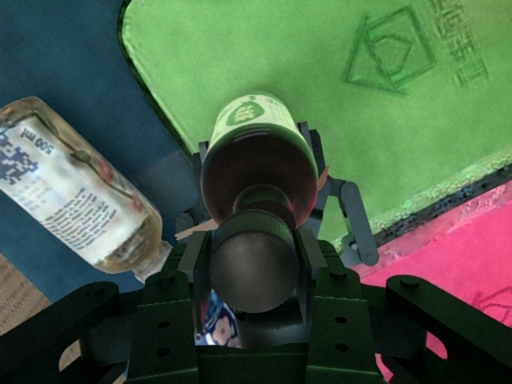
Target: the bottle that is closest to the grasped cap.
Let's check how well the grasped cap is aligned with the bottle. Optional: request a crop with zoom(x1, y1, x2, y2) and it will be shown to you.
zoom(200, 160, 360, 320)
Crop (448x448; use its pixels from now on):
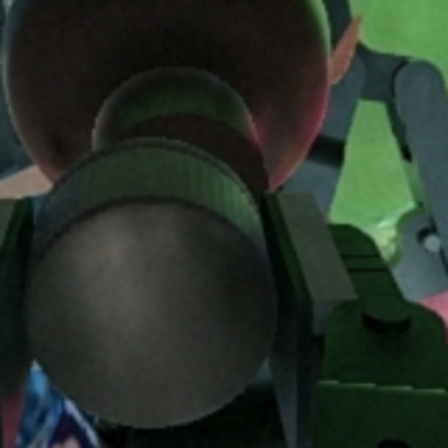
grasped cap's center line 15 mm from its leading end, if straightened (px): [151, 300]
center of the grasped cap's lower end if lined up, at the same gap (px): [184, 240]
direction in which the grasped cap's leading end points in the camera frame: [-0.01, -0.28, 0.96]
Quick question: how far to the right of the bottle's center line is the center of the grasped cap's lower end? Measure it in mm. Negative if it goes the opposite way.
-5
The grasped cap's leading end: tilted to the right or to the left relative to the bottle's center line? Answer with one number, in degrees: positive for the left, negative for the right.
-0.3
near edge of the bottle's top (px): [174, 111]
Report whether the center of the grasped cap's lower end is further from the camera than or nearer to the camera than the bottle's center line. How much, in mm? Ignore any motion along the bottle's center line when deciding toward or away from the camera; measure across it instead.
0 mm
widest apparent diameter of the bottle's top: 179 px
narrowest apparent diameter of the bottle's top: 160 px
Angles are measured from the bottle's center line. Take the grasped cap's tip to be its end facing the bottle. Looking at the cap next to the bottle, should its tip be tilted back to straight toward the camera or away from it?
Its tip should be tilted back toward the camera.
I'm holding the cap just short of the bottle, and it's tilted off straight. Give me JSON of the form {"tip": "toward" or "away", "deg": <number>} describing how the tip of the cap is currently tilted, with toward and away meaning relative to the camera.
{"tip": "away", "deg": 5.0}
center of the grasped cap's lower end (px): [148, 244]
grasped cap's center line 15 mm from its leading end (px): [149, 291]
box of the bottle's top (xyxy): [90, 112, 269, 274]
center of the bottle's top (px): [180, 195]
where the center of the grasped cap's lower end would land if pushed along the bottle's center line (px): [146, 198]
